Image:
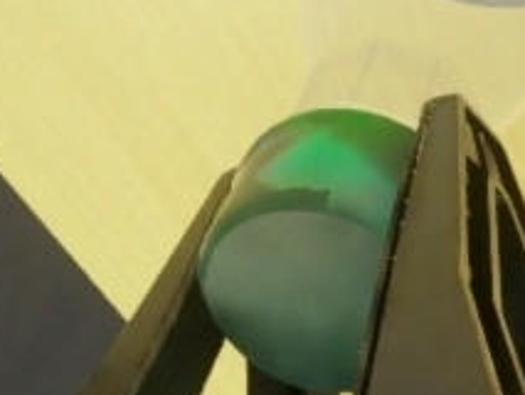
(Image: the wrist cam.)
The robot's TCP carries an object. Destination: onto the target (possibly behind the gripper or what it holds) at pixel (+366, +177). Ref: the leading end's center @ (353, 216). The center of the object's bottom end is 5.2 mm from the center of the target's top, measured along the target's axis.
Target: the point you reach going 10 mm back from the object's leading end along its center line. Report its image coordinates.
(334, 262)
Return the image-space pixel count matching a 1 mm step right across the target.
7.7
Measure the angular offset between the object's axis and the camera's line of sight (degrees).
37.5
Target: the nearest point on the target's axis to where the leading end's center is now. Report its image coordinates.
(355, 203)
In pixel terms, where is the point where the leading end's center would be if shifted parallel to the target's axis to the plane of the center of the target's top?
(363, 189)
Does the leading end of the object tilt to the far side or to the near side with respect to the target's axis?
far side
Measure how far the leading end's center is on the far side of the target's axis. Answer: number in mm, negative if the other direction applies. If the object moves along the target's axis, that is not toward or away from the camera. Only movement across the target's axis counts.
2.4
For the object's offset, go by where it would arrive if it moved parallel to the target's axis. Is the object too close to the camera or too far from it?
Too far
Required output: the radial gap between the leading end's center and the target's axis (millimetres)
2.4
